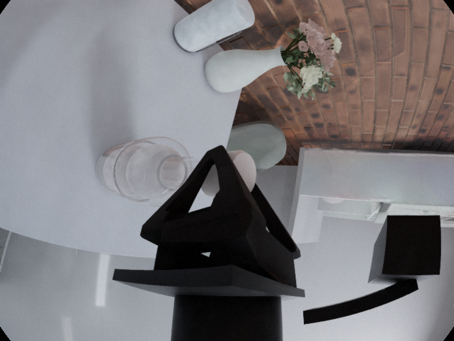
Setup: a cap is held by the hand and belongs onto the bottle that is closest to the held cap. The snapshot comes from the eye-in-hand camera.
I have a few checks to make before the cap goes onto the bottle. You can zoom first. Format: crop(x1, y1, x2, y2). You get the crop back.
crop(160, 110, 270, 220)
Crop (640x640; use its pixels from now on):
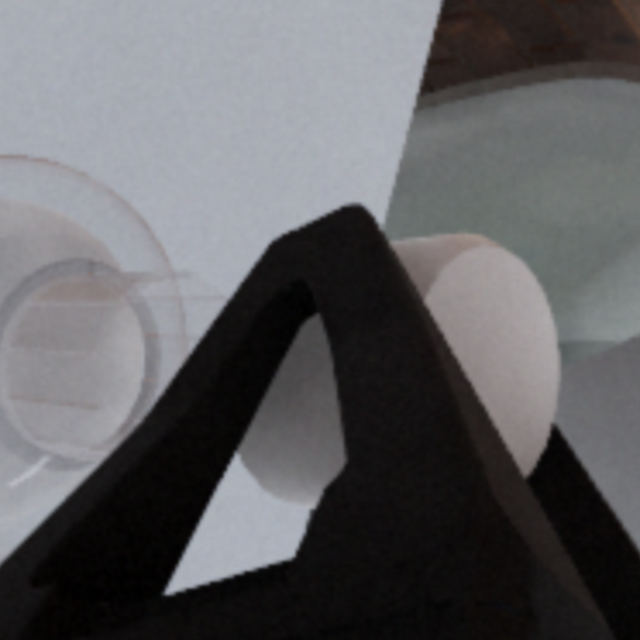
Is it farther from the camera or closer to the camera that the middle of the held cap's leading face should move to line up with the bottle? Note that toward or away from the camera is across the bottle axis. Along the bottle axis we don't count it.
closer
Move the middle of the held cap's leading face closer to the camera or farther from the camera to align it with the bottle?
closer
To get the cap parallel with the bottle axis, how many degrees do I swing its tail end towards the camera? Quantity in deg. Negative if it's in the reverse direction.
-1
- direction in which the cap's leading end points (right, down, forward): [-0.77, 0.03, 0.64]
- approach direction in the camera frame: [-0.78, -0.03, 0.62]
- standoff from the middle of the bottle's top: 27.4 mm
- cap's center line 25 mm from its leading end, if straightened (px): [466, 388]
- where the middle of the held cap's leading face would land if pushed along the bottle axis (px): [193, 370]
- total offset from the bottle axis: 3.7 mm
